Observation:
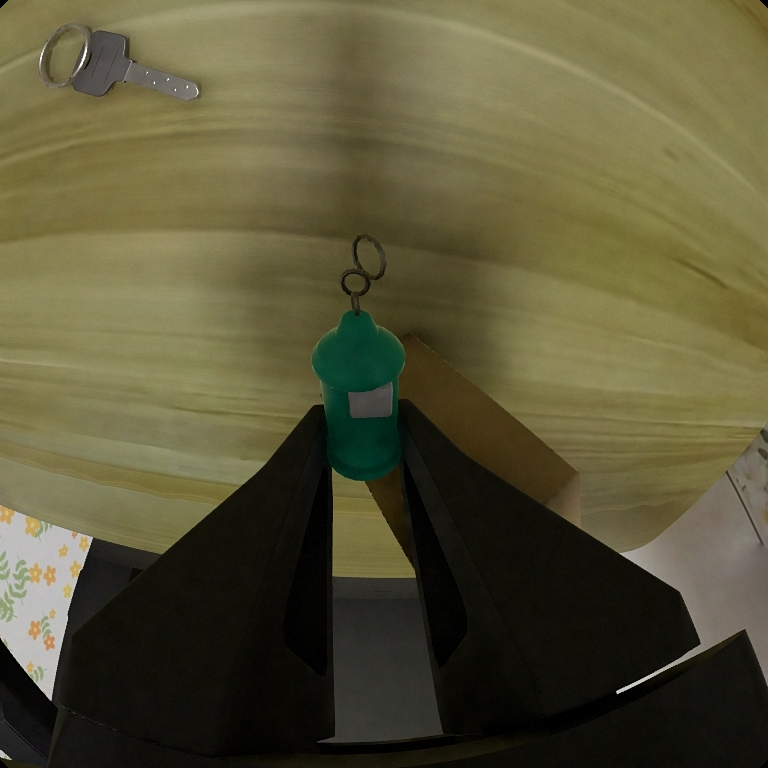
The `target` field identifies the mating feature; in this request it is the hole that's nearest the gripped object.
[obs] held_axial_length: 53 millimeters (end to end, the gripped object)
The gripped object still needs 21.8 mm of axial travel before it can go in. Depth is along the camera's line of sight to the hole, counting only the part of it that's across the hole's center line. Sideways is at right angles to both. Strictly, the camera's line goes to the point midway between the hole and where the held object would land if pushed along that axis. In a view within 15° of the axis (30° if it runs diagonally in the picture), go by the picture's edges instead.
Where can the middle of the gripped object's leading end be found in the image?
x=364, y=449
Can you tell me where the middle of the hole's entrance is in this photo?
x=436, y=479
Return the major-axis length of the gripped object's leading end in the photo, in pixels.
76 px
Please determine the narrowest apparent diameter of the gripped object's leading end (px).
61 px
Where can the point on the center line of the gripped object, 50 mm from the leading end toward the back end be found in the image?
x=353, y=262
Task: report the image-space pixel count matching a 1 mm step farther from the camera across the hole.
2.8
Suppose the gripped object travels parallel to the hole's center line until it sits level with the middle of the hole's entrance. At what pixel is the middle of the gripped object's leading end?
x=399, y=491
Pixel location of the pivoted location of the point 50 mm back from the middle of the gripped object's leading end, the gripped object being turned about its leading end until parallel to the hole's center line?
x=236, y=287
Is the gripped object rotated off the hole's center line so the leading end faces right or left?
Left
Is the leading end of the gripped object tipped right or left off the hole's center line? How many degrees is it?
Left, 21°
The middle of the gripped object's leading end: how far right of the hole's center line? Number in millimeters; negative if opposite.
-10.6
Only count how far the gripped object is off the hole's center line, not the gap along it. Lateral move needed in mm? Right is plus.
10.6 mm
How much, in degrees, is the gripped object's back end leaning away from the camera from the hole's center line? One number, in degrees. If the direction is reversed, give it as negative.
-15
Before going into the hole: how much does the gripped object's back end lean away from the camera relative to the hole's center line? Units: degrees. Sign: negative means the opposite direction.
-15
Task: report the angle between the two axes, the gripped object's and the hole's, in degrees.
26°
